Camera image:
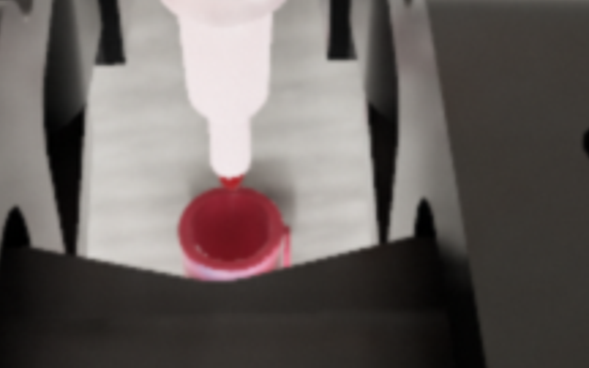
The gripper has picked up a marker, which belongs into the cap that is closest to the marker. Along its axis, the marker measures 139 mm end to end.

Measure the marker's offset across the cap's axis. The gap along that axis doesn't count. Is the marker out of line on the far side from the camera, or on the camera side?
On the camera side, 1.7 mm.
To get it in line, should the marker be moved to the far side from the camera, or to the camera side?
To the far side from the camera, 1.7 mm.
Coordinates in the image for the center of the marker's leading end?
[231, 184]
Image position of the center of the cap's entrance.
[230, 226]
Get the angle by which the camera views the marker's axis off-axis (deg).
38 degrees
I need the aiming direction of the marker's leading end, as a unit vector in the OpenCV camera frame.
[0.02, 0.73, 0.69]
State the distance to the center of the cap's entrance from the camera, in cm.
16.1 cm
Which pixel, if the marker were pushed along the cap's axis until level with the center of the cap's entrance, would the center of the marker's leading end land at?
[234, 235]
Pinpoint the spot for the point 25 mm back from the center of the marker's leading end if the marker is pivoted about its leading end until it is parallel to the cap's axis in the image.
[224, 55]
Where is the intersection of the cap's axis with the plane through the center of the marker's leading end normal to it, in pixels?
[227, 175]
